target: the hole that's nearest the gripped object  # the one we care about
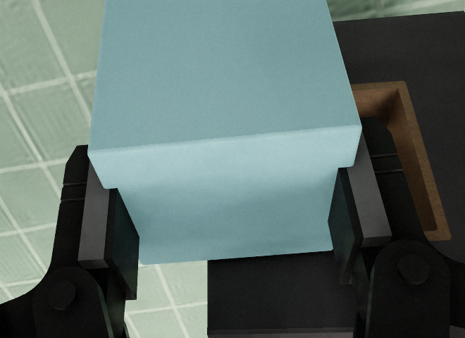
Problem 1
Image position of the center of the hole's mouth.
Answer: [326, 157]
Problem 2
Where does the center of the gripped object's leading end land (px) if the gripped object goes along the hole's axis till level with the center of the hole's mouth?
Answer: [230, 188]
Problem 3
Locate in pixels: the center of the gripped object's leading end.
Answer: [229, 179]
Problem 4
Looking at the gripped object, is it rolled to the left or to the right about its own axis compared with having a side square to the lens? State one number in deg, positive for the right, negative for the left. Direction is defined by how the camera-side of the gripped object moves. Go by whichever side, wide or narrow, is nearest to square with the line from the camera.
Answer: -1
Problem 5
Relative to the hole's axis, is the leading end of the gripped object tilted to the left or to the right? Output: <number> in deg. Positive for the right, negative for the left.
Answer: 0
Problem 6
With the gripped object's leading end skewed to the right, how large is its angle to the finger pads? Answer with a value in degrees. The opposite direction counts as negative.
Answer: 0
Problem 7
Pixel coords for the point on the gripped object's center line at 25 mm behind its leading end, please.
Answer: [223, 124]
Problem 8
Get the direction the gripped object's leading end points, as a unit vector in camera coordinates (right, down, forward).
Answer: [0.12, 0.57, 0.81]
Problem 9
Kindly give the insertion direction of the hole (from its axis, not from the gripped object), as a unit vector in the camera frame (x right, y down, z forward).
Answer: [0.12, 0.56, 0.82]
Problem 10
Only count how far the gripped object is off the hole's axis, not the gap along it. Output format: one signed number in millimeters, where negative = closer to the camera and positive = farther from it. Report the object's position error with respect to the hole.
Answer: -12
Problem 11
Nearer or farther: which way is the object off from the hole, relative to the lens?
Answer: Nearer
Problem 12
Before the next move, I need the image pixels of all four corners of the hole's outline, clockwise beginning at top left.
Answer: [237, 98], [397, 87], [438, 230], [243, 238]
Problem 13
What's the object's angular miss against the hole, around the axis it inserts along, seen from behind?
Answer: 3 degrees counterclockwise
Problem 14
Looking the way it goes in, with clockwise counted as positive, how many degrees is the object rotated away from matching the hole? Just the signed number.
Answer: -3
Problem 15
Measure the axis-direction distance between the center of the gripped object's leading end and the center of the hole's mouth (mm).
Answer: 5
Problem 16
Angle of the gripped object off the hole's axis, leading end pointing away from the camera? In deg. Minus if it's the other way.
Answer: -1
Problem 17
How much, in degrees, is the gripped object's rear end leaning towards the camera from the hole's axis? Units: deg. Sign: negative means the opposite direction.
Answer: -1
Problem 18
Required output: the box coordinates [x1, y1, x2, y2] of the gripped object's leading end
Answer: [141, 105, 334, 266]
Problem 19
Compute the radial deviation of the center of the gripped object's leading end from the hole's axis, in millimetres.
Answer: 31
